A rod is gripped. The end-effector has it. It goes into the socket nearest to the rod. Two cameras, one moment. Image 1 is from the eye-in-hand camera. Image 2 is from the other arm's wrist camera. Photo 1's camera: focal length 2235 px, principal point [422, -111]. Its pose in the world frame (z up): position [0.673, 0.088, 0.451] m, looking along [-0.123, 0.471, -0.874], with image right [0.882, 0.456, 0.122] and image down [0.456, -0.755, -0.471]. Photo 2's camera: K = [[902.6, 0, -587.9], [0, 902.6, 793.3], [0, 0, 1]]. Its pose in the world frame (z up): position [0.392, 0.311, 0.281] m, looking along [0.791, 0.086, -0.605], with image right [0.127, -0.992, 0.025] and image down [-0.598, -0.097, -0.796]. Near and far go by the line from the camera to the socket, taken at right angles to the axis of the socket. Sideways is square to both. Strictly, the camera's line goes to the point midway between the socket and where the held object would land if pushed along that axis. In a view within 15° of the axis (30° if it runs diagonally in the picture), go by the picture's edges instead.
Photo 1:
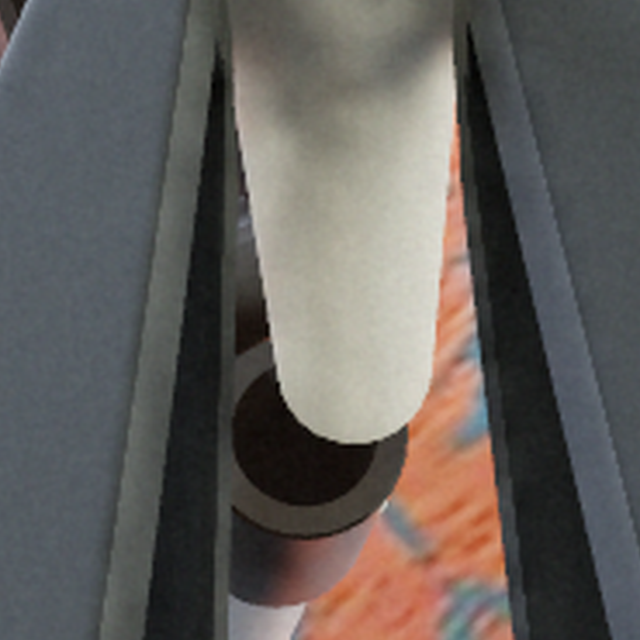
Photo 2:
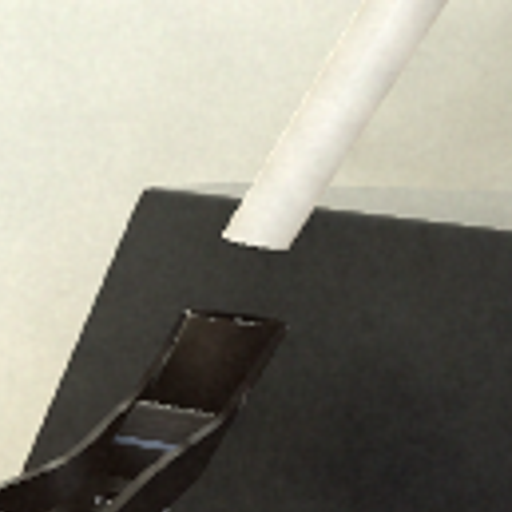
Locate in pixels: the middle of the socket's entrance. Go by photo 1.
[304, 432]
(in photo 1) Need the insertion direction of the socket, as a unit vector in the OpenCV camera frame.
[-0.12, 0.47, 0.87]
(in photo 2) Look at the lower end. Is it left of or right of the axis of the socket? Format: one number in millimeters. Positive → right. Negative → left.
-3.7
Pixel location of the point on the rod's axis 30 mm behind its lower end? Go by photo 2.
[354, 81]
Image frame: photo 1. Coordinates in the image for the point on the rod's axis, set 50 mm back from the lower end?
[347, 177]
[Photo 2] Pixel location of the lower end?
[254, 242]
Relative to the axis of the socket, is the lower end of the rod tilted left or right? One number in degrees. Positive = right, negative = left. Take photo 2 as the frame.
-6
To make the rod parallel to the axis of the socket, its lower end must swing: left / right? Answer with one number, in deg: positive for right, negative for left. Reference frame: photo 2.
6
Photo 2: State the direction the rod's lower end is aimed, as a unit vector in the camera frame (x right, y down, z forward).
[-0.09, 0.74, 0.67]
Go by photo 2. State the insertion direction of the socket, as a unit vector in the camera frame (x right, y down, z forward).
[-0.02, 0.80, 0.61]
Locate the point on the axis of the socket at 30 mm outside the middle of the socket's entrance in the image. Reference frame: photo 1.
[332, 337]
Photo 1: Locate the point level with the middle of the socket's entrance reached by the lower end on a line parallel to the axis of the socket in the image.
[338, 413]
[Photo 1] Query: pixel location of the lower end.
[354, 366]
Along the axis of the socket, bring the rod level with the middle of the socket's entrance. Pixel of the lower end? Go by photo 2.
[217, 315]
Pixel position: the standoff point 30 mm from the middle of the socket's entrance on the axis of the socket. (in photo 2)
[312, 168]
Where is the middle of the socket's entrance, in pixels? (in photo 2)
[235, 317]
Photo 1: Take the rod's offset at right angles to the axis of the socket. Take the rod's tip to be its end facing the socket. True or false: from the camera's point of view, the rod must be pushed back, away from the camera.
False
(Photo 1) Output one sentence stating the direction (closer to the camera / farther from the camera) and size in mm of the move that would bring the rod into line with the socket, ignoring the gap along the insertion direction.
Move it 2.7 mm closer to the camera.
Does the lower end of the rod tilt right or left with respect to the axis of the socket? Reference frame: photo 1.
Right
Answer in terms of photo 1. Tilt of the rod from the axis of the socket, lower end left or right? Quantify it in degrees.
Right, 5°
